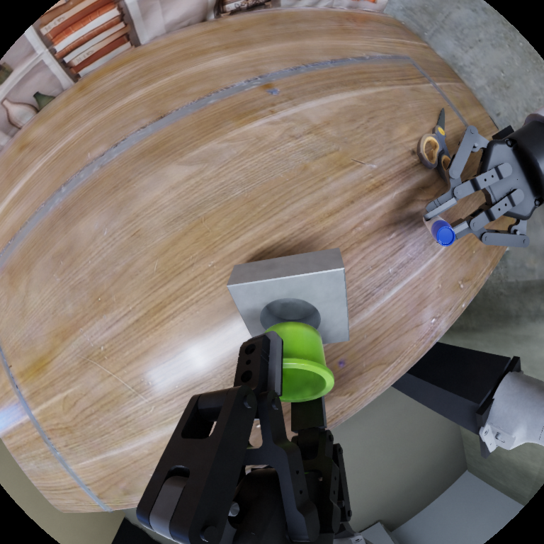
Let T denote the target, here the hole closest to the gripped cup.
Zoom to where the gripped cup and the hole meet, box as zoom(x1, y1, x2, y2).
zoom(210, 250, 370, 410)
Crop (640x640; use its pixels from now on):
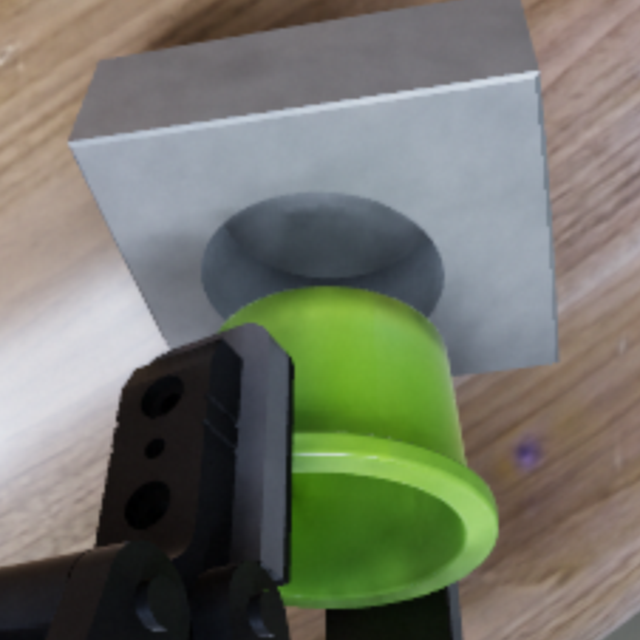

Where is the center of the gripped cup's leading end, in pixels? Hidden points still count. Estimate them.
(329, 362)

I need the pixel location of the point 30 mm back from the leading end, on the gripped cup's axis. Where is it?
(323, 516)

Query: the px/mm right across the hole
5.6

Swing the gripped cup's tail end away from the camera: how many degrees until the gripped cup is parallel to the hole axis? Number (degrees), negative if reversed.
0

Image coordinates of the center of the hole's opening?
(322, 281)

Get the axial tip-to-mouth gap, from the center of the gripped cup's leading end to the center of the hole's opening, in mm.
16.1 mm

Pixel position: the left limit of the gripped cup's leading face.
(210, 357)

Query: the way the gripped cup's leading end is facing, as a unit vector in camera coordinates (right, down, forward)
[0.08, -0.58, 0.81]

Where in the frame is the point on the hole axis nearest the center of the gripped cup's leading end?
(317, 351)

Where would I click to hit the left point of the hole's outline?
(200, 274)

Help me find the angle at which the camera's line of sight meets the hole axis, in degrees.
48 degrees

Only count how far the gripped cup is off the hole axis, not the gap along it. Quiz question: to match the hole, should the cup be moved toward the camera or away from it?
Toward it

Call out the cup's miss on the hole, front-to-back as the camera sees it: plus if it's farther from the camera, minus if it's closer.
+2.8 mm

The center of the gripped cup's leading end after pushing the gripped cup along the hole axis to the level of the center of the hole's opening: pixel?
(332, 292)

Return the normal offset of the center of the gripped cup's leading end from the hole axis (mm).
3.5 mm
